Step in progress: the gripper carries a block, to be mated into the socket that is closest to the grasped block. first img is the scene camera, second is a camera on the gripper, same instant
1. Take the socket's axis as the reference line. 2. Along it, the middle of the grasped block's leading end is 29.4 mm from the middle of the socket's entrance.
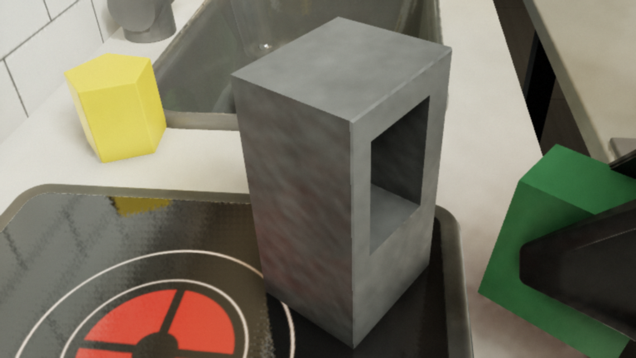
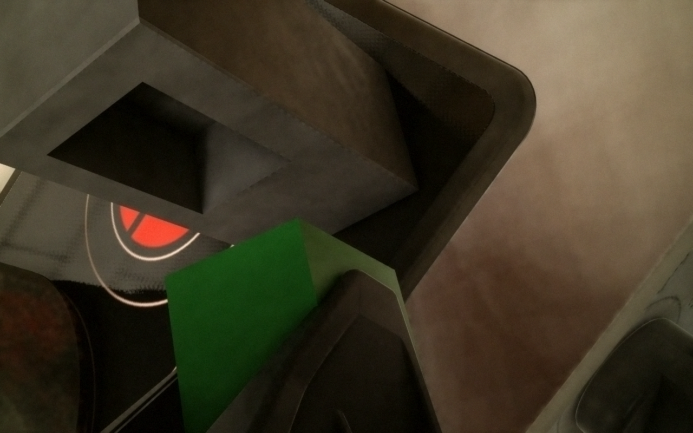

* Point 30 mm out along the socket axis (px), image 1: x=499, y=221
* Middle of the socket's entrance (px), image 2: x=177, y=158

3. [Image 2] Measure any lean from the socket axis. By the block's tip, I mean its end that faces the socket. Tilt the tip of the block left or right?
Right

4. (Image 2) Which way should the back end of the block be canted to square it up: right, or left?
It should be canted left.
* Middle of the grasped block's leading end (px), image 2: x=290, y=272
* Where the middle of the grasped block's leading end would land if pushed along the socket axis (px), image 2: x=268, y=142
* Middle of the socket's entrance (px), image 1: x=398, y=177

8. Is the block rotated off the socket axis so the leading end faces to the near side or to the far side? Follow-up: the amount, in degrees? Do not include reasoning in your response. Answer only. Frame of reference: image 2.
Near side, 3 degrees

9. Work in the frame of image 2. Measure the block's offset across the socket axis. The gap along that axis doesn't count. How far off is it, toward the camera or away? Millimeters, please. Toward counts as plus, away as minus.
+2.0 mm

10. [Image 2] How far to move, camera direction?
2.0 mm away from the camera.
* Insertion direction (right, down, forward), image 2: [-0.19, -0.87, 0.46]
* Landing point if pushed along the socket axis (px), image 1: x=424, y=180

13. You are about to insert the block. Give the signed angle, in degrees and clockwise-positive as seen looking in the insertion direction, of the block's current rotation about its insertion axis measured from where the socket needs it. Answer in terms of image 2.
+8°

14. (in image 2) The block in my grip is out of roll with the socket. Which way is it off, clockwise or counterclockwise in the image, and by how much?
Clockwise, by 8°.
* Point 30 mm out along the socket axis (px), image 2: x=190, y=295
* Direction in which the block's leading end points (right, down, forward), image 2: [-0.23, -0.89, 0.40]
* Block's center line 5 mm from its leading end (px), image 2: x=296, y=298
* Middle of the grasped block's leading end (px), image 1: x=516, y=218
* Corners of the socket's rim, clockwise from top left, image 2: x=46, y=155, x=142, y=81, x=292, y=161, x=202, y=214

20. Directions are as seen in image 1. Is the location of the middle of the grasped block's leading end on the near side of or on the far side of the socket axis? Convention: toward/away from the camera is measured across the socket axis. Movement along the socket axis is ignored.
Far side
